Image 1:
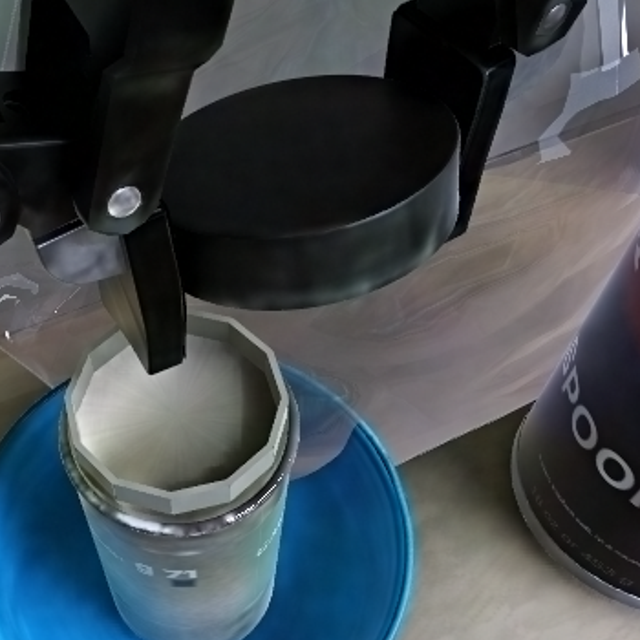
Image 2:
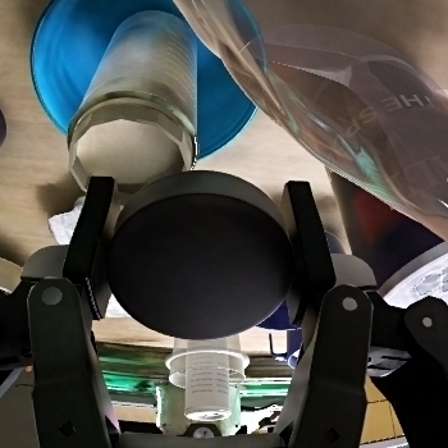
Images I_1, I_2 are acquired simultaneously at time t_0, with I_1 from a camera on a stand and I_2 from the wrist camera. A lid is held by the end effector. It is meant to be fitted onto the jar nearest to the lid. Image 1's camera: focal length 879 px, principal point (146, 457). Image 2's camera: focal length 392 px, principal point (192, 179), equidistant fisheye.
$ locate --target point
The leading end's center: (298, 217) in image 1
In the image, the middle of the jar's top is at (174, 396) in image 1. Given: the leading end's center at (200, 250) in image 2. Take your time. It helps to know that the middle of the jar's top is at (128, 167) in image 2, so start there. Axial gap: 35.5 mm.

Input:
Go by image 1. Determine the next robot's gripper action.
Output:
Swing the lid's tail end 8.9 degrees to the right and 15.4 degrees nearer to the camera, pivoting on its leading end. Shift the lid 21.7 mm to the left and 12.9 mm nearer to the camera. Then slide it straight on.
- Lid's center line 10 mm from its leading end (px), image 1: (292, 161)
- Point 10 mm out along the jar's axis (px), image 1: (172, 368)
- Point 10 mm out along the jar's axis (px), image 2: (124, 187)
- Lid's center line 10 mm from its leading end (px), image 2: (200, 272)
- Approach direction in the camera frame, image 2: [0.01, -0.68, 0.73]
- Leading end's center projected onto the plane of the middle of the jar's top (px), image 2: (200, 167)
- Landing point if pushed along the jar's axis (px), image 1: (285, 342)
